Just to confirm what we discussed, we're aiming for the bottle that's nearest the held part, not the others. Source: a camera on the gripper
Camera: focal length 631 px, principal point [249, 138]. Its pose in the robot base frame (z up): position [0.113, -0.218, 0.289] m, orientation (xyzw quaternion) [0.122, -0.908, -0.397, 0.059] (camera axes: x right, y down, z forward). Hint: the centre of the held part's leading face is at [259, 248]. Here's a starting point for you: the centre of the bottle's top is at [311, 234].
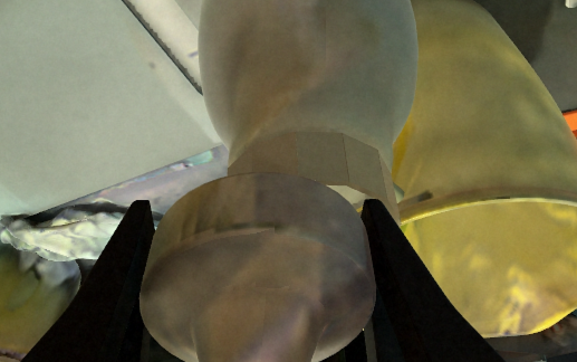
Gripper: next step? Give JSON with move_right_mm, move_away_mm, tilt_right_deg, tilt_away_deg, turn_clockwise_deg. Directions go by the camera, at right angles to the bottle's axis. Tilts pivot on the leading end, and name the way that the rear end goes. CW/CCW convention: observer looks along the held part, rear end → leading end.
{"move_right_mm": 11.3, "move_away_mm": 6.4, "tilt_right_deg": -1, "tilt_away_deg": 13, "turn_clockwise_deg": 0}
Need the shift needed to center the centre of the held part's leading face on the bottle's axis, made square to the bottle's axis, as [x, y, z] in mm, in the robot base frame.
[-12.8, 2.2, 0.0]
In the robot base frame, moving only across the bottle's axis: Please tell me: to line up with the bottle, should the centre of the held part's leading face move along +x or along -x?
-x
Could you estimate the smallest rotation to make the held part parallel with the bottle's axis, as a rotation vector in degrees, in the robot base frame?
[-12, -3, 0]
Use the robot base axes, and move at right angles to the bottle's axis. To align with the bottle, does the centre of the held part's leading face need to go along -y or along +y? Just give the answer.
+y
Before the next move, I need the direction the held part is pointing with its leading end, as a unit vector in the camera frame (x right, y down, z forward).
[-0.02, -0.57, 0.82]
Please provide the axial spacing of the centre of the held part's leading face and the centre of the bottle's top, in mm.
7.0
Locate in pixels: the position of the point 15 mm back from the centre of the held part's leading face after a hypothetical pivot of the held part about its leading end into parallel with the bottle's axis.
[261, 315]
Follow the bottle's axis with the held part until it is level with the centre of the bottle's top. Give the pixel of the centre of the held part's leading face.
[258, 220]
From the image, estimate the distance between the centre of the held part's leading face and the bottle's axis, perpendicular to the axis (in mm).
13.0
